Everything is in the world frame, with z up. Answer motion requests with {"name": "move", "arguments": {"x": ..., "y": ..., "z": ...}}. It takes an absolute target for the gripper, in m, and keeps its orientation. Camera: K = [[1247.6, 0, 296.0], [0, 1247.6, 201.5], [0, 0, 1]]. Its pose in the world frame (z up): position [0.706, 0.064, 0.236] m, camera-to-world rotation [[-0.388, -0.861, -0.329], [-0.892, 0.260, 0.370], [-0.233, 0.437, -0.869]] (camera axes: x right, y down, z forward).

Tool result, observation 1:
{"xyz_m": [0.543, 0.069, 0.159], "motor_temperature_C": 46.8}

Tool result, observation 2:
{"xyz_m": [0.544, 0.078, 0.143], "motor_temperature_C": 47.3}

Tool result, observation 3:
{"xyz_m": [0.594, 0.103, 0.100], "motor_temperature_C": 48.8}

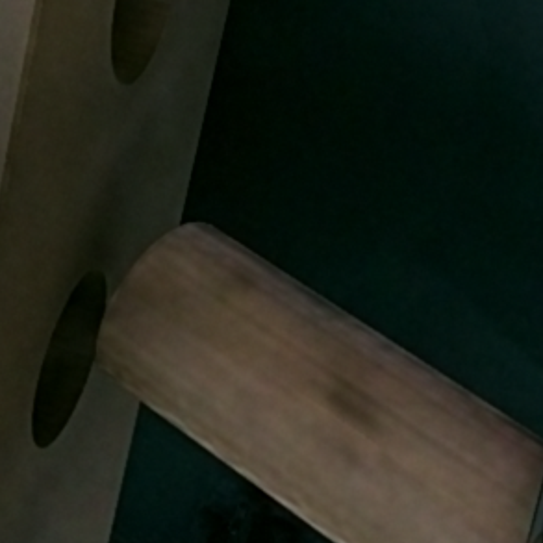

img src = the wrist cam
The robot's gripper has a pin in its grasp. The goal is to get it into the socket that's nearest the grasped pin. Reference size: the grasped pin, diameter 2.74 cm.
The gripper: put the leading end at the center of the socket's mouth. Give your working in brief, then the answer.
Now at [0.594, 0.103, 0.100]
Move by [-0.006, 0.018, 0.002]
x: 0.594 - 0.006 = 0.588
y: 0.103 + 0.018 = 0.121
z: 0.100 + 0.002 = 0.102
Answer: {"name": "move", "arguments": {"x": 0.588, "y": 0.121, "z": 0.102}}
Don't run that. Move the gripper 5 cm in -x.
{"name": "move", "arguments": {"x": 0.544, "y": 0.103, "z": 0.100}}
